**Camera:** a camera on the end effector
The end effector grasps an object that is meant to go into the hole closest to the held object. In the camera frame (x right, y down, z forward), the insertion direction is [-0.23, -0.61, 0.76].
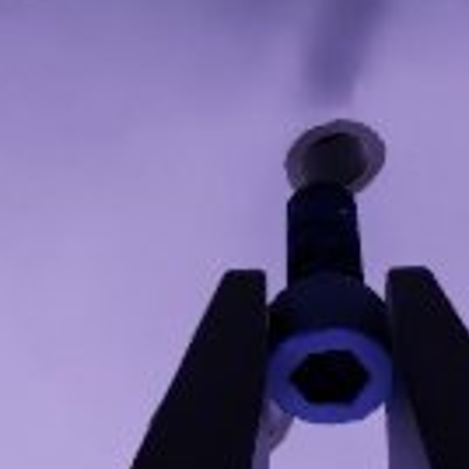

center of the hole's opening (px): (335, 161)
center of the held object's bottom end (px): (321, 208)
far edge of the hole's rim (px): (344, 187)
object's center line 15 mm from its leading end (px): (322, 289)
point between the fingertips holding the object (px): (315, 299)
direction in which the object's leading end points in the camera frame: [-0.02, -0.56, 0.83]
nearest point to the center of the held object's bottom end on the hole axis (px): (362, 229)
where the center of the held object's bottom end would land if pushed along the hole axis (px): (296, 140)
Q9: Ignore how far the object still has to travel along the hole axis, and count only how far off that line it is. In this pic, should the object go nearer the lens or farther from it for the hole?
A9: Farther
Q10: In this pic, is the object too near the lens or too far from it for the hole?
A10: Too near
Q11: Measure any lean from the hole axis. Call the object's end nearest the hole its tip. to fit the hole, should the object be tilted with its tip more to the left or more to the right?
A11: left
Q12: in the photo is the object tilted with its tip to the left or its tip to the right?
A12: right
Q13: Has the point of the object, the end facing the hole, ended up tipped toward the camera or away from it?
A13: Away from it
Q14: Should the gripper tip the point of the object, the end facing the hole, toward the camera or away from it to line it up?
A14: Toward the camera
